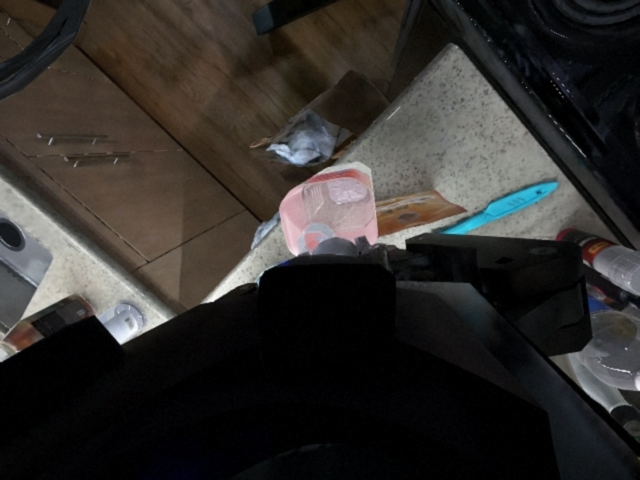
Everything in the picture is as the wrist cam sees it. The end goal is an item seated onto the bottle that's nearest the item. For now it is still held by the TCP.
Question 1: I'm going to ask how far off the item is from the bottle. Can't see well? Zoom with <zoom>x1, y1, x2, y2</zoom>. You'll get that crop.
<zoom>260, 190, 420, 350</zoom>
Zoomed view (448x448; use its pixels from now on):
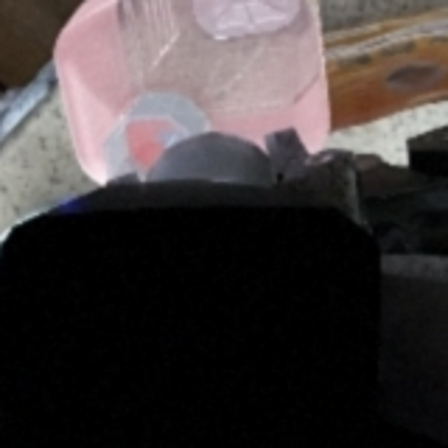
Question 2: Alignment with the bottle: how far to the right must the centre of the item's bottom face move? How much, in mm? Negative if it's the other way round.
-16.8
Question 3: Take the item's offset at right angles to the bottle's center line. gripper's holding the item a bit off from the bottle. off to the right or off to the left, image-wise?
to the right
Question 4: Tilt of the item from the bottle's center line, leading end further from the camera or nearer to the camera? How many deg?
Further, 3 degrees
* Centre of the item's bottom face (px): (212, 197)
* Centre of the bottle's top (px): (152, 162)
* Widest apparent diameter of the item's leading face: 141 px
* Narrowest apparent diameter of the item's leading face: 127 px
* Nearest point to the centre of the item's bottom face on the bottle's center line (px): (139, 188)
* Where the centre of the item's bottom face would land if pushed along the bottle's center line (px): (220, 170)
